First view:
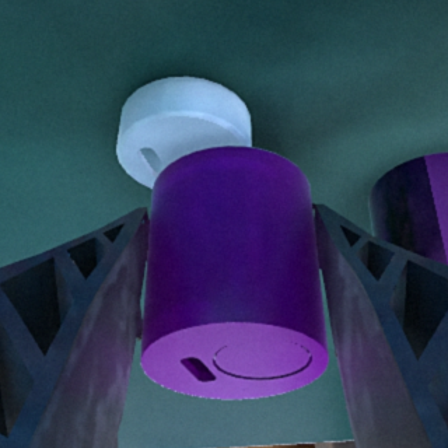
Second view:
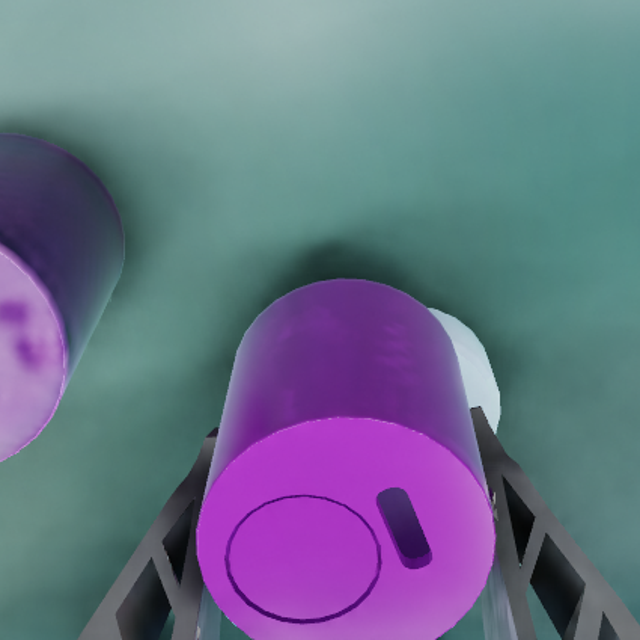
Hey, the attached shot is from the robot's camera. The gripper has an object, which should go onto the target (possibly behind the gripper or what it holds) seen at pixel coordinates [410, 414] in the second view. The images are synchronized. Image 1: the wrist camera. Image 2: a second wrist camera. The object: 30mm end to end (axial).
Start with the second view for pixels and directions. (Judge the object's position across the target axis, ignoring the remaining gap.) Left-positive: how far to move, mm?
-7.4 mm
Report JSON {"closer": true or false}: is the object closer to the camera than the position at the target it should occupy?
{"closer": true}
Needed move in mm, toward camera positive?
-7.4 mm
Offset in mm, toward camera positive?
7.4 mm
